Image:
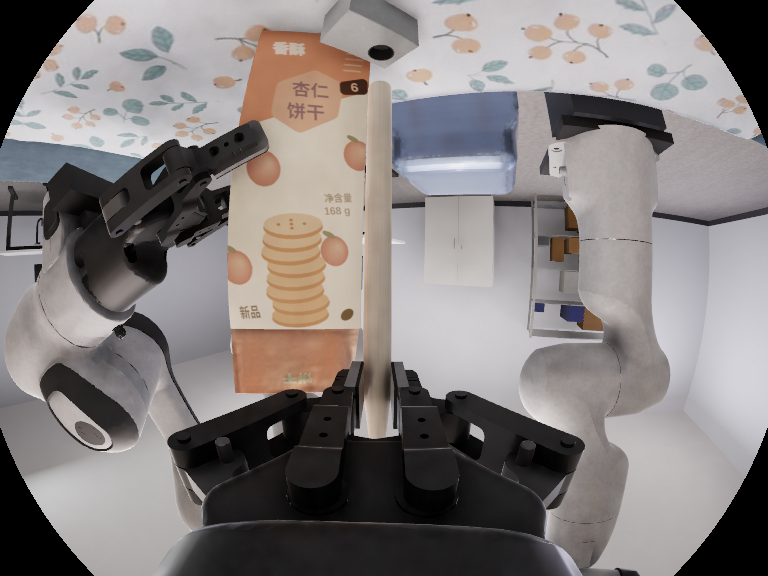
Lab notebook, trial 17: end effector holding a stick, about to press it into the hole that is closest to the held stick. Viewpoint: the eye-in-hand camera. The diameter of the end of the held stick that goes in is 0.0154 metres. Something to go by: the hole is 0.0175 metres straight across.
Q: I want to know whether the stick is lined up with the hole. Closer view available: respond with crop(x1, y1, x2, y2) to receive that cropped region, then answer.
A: crop(350, 20, 490, 160)
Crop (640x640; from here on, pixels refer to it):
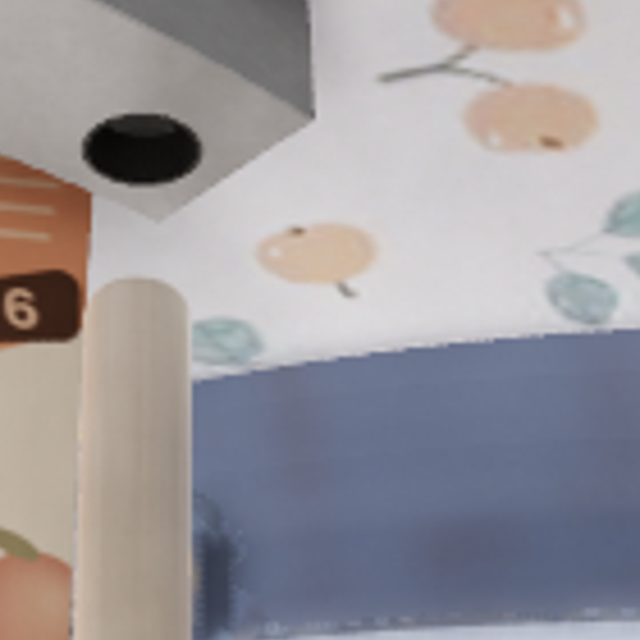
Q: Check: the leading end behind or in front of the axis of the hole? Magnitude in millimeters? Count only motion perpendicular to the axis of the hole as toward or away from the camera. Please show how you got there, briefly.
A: Leading end at (138, 296), hole at (142, 150)
Gap along the axis ≈ 34.7 mm
Pushed straight in, it lands at (144, 136)
Its miss has a component of 14.5 px toward the viewer
Scale that way ≈ 3.85 px/mm
Offset = 14.5 / 3.85 = 3.8 mm
Final answer: 3.8 mm in front
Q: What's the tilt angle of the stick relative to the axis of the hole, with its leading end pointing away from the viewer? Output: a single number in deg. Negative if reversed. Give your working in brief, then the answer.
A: If it were straight, the stick would be seen about 54° from end-on
It's seen about 48° from end-on
Its rear end leans 54 - 48 = 6° toward the viewer, so its leading end points away from the viewer
Final answer: +6
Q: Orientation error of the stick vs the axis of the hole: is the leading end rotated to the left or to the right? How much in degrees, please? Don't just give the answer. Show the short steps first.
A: Leading end at (138, 296)
50 mm back along its center line: (133, 570)
If it were straight, that would be at (128, 588)
The difference has a component of 3.9 px to the right
At about 7.59 px/mm, that's 3.9 / 7.59 = 0.5 mm
Its rear end leans asin(0.5 / 50) = 1° that way, so its leading end points to the left
Final answer: 1 deg left
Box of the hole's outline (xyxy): [87, 116, 197, 183]
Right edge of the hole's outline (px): (197, 153)
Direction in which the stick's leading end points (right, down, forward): [0.01, -1.00, 0.02]
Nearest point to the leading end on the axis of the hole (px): (136, 309)
